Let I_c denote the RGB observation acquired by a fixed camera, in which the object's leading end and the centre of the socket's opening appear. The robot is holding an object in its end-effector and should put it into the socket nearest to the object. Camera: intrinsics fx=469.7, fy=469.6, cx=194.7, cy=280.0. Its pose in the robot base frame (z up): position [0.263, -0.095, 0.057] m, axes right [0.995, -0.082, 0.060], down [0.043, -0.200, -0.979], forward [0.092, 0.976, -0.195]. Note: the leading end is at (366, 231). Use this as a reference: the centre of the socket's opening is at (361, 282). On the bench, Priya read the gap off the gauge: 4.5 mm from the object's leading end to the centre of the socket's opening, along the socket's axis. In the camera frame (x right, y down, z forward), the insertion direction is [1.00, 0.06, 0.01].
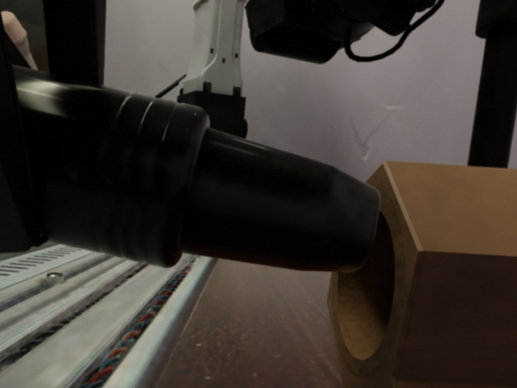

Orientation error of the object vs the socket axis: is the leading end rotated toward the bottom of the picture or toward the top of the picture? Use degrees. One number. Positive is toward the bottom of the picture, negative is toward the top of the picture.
10
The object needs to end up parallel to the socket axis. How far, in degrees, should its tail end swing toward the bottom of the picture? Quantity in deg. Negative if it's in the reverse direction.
10
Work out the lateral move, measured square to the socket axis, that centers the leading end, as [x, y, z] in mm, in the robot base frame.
[0.9, 11.0, -12.2]
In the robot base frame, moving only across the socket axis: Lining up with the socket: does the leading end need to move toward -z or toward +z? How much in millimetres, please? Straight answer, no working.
12.2 mm -z
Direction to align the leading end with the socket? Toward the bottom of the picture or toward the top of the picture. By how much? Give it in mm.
10.7 mm down
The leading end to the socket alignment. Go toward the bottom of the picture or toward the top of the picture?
down
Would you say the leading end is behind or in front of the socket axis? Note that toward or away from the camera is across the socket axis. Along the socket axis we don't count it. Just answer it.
in front
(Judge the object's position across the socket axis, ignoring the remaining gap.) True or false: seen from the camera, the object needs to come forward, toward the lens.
False
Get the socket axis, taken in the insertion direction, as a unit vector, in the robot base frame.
[1.00, -0.08, 0.00]
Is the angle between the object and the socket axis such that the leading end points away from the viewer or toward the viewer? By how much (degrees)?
4° toward
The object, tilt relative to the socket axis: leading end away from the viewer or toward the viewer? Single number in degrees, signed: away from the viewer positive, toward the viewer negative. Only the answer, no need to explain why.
-4
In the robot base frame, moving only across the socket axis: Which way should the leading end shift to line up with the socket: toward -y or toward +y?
+y
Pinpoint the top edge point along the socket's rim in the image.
(367, 206)
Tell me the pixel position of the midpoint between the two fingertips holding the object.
(41, 189)
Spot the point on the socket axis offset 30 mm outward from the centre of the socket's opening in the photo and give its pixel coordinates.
(228, 274)
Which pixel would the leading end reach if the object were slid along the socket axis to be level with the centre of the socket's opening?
(388, 233)
